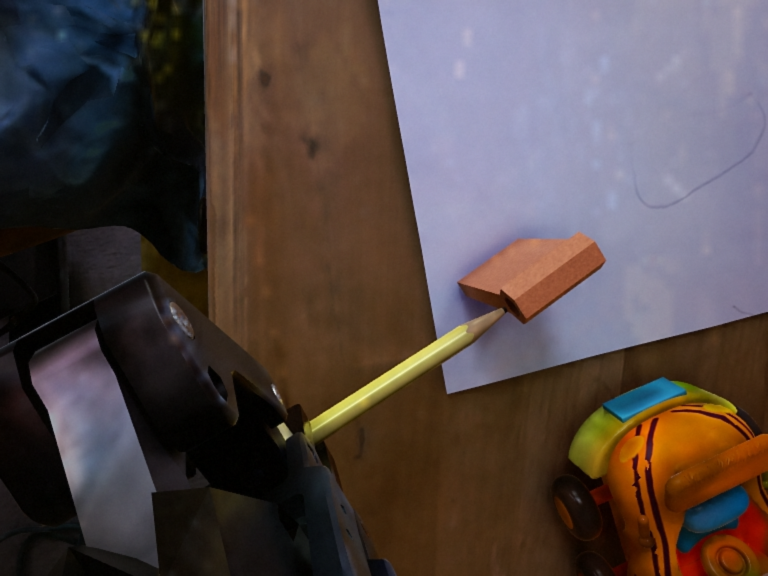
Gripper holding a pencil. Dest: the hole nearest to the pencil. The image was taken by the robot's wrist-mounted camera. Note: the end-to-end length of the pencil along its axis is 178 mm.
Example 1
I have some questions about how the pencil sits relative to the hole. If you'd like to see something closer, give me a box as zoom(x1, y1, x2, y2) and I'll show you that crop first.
zoom(440, 270, 540, 370)
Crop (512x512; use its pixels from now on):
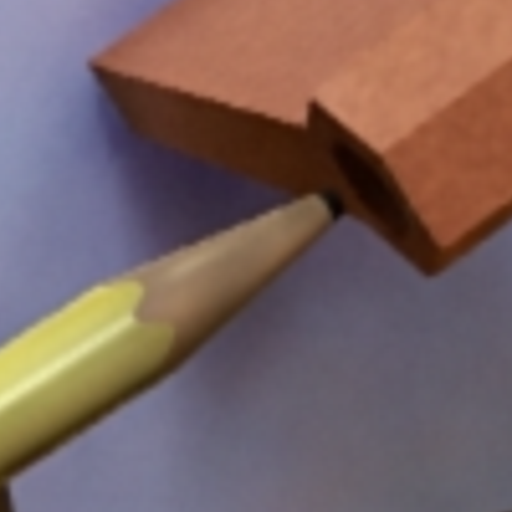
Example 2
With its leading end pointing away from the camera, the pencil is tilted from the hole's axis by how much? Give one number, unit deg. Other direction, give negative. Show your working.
If it were straight, the pencil would be seen about 77° from end-on
It's seen about 70° from end-on
Its tail end leans 77 - 70 = 7° closer to the camera, so its leading end points farther from the camera
=> +7
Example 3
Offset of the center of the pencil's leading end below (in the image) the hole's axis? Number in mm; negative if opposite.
-0.6
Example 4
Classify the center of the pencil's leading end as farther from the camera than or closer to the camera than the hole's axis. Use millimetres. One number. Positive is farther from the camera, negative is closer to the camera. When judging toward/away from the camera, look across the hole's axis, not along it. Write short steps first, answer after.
Leading end at [341, 197], hole at [369, 188]
Gap along the axis ≈ 1.8 mm
Pushed straight in, it lands at [364, 181]
Its miss has a component of 0.2 px farther from the camera
Scale that way ≈ 3.7 px/mm
Offset = 0.2 / 3.7 = 0.1 mm
=> +0.1
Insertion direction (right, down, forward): [0.81, -0.58, 0.08]
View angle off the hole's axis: 76°
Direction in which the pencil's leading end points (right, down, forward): [0.84, -0.51, 0.19]
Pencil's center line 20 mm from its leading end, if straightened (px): [97, 375]
